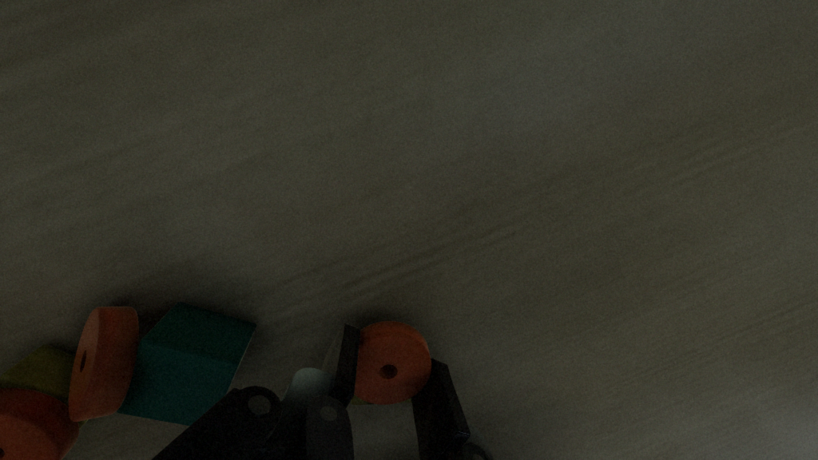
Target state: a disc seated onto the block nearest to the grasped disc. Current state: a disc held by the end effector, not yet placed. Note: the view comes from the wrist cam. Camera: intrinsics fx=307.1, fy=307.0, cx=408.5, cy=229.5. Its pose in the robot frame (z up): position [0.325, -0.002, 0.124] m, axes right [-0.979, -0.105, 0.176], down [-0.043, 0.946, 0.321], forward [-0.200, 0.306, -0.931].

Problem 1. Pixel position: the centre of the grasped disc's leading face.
[387, 354]

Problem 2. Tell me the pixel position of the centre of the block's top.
[387, 379]

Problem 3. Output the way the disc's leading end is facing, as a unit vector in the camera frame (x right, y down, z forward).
[-0.10, -0.33, 0.94]

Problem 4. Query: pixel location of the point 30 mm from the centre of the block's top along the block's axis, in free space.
[396, 441]

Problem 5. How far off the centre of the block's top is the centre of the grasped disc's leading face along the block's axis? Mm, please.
1.4 mm

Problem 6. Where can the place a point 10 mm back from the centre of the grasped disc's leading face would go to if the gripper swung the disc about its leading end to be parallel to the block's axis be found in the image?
[389, 371]

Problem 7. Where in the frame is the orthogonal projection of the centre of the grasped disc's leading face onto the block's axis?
[388, 382]

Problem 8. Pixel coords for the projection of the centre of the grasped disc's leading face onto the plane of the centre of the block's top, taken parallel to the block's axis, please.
[386, 352]

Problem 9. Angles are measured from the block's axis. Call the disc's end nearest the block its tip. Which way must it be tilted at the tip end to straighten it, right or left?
left

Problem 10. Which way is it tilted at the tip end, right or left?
right

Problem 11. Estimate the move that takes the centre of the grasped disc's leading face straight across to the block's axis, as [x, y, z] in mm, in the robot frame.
[-1.7, 15.5, 0.0]

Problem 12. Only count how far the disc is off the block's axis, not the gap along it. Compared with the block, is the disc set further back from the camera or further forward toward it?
Further forward

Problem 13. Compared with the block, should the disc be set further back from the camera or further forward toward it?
Further back

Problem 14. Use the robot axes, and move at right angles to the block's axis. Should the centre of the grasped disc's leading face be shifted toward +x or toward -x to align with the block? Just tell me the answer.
-x

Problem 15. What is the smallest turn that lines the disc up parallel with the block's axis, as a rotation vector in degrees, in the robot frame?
[1, -4, 0]
